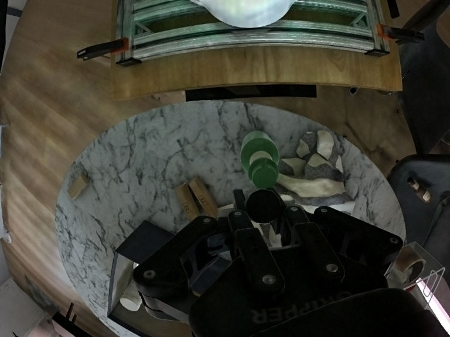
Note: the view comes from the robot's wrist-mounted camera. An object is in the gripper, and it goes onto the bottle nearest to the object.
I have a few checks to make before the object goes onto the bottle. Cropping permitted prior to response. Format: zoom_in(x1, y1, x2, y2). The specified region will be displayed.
zoom_in(190, 160, 290, 260)
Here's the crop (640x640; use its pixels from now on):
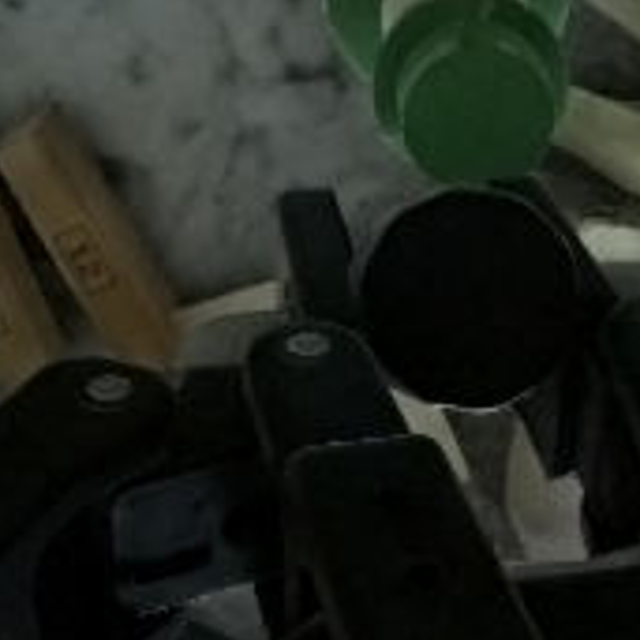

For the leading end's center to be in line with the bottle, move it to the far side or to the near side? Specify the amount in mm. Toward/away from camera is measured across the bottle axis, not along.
8.2 mm to the near side

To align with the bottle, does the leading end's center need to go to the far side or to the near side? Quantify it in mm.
8.2 mm to the near side

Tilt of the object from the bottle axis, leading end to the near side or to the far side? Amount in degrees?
23° to the far side

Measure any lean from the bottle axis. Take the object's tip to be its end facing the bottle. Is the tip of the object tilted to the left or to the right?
The tip is tilted to the left.

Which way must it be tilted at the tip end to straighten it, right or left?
right

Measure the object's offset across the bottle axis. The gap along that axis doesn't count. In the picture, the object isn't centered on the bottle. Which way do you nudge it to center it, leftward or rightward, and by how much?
Rightward, 7.1 mm

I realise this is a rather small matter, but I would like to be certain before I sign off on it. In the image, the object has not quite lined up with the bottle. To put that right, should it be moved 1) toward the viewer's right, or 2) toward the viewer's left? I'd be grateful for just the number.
1
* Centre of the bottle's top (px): (478, 121)
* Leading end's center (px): (444, 299)
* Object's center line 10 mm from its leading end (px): (462, 300)
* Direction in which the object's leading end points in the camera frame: [-0.02, 0.16, 0.99]
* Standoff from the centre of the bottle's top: 33.8 mm
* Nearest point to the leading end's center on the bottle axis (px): (499, 220)
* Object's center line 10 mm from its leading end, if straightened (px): (448, 341)
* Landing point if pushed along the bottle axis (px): (434, 188)
